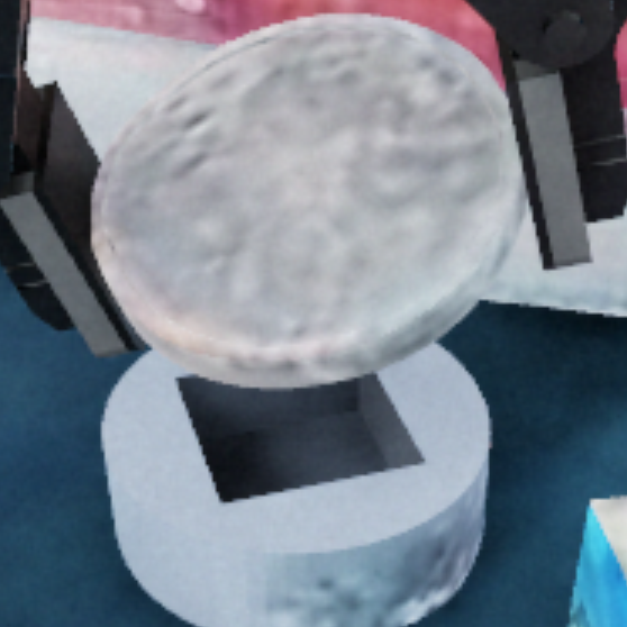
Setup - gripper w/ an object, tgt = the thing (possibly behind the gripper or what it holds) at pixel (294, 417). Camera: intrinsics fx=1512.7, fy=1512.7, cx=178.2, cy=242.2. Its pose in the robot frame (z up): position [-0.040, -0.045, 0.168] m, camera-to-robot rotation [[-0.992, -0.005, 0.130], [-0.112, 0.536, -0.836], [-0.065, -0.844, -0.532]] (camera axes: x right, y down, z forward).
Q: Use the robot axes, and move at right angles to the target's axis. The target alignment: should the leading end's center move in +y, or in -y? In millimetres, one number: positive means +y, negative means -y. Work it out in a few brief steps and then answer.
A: Move right ≈ -2.7 mm, along [-1.00, -0.06, 0.00]
Move away from the camera ≈ -0.6 mm, along [0.06, -1.00, 0.00]
y: -2.7 × -0.06 + -0.6 × -1.0 = 0.8 mm
So: 0.8
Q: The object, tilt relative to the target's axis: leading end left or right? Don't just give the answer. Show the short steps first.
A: Leading end at (307, 205)
10 mm back along its center line: (288, 160)
If it were straight, that would be at (305, 142)
The difference has a component of 17.4 px left
At about 7.37 px/mm, that's 17.4 / 7.37 = 2.4 mm
Its rear end leans asin(2.4 / 10) = 14° that way, so its leading end points right
So: right
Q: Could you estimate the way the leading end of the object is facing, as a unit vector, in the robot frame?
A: [-0.21, -0.35, -0.91]
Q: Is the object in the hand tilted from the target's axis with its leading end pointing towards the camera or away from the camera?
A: away
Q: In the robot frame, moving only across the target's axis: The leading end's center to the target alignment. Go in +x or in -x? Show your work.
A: Move right ≈ -2.7 mm, along [-1.00, -0.06, 0.00]
Move away from the camera ≈ -0.6 mm, along [0.06, -1.00, 0.00]
x: -2.7 × -1.0 + -0.6 × 0.06 = 2.7 mm
So: +x
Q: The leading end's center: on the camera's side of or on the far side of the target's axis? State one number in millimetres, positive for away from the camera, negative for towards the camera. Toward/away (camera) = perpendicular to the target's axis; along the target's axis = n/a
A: 0.6
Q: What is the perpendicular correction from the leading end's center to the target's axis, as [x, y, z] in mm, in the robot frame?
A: [2.7, 0.8, 0.0]
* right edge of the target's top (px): (491, 413)
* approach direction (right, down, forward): [0.07, 0.84, 0.53]
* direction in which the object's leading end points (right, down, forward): [0.31, 0.58, 0.75]
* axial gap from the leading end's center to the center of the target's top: 37.4 mm
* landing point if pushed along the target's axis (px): (311, 414)
